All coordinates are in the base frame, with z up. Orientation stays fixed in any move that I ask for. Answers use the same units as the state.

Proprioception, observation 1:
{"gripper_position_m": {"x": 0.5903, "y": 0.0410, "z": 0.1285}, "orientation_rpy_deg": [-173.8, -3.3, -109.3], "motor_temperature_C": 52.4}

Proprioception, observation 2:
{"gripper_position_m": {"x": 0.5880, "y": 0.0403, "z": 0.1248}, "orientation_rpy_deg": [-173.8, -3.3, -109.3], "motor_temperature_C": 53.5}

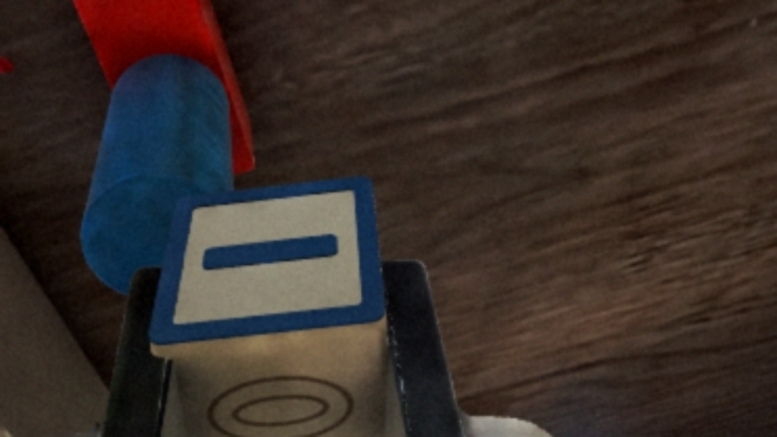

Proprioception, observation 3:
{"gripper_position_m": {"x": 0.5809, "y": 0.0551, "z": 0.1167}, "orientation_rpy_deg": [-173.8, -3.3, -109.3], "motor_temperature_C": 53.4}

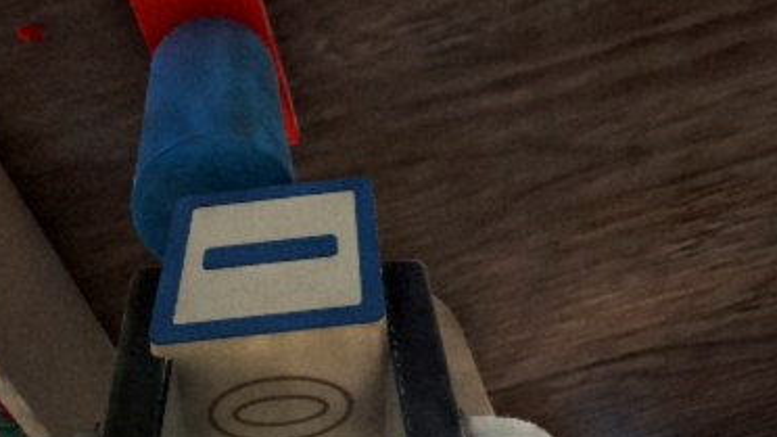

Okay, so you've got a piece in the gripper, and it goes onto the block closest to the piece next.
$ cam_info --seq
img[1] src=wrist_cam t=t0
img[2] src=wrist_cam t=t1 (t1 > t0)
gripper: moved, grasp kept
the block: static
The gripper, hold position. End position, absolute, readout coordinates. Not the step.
{"x": 0.5809, "y": 0.0551, "z": 0.1167}
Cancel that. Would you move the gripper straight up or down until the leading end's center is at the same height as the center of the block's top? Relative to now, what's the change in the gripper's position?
{"x": 0.0000, "y": 0.0000, "z": -0.0154}
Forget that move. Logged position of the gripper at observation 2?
{"x": 0.5880, "y": 0.0403, "z": 0.1248}
